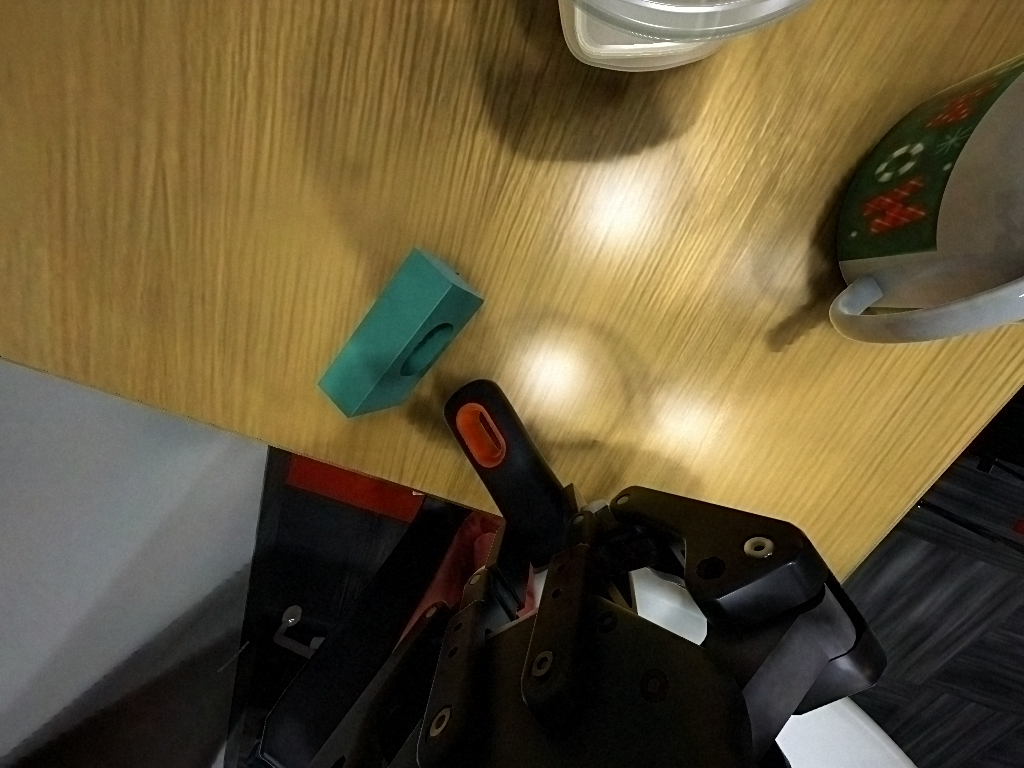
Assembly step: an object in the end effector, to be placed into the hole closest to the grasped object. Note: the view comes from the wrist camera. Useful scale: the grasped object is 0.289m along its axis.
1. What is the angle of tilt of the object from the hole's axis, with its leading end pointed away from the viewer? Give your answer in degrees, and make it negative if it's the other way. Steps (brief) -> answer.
If it were straight, the object would be seen about 77° from end-on
It's seen about 77° from end-on
Its rear end leans 77 - 77 = 0°
=> 0
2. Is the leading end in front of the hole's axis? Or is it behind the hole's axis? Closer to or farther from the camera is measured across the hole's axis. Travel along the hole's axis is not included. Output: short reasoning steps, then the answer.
Leading end at [462, 388], hole at [427, 350]
Gap along the axis ≈ 23.7 mm
Pushed straight in, it lands at [435, 360]
Its miss has a component of 13.0 px away from the viewer
Scale that way ≈ 0.66 px/mm
Offset = 13.0 / 0.66 = 19.7 mm
=> behind
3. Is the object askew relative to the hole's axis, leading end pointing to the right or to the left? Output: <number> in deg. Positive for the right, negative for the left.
11
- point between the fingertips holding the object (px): [546, 522]
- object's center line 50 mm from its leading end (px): [509, 461]
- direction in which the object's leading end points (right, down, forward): [-0.56, -0.82, 0.14]
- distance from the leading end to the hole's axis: 19.6 mm
